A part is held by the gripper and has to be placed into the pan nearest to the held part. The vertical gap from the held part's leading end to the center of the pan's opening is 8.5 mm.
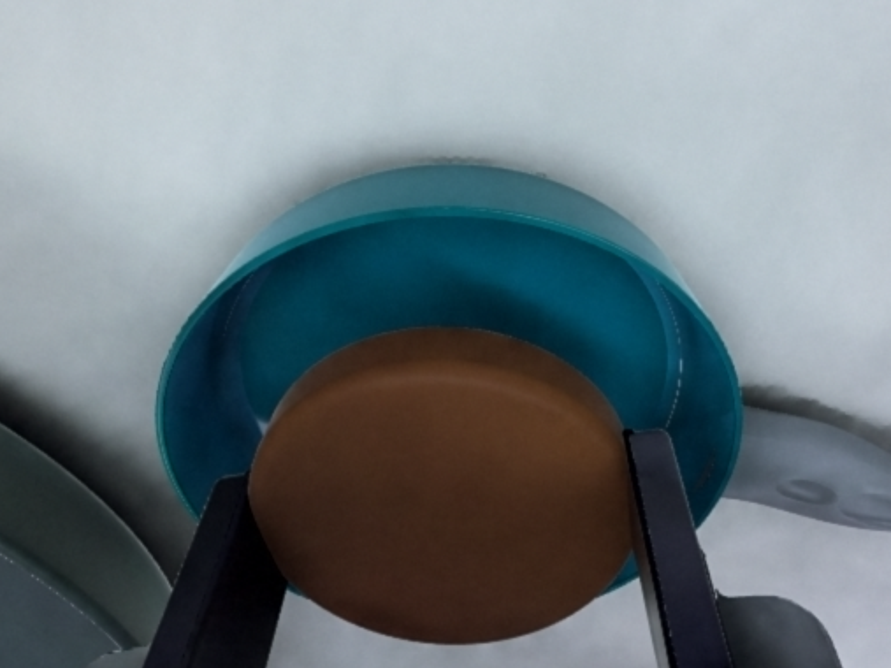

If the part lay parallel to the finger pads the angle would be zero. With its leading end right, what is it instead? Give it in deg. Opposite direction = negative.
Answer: -1

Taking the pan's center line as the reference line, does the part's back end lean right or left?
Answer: Left

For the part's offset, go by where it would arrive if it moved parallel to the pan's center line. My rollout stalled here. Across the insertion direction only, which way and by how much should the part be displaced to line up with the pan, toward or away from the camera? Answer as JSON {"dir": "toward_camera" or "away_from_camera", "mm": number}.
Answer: {"dir": "away_from_camera", "mm": 8}

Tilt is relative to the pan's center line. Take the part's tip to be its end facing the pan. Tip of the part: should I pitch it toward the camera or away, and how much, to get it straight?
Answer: Toward, 3°

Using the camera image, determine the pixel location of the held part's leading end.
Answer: [449, 472]

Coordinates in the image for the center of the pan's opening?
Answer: [454, 467]

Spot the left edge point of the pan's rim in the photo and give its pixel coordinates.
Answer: [169, 460]

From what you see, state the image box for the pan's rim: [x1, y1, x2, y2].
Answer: [164, 216, 735, 623]

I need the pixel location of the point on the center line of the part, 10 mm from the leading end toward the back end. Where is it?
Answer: [445, 515]

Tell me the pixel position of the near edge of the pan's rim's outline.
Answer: [464, 214]

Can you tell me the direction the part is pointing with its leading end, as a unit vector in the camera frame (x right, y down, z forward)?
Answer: [0.00, -0.50, 0.87]

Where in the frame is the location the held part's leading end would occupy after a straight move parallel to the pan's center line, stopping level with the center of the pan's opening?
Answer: [450, 438]

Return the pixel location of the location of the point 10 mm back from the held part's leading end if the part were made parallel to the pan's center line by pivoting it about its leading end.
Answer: [447, 518]
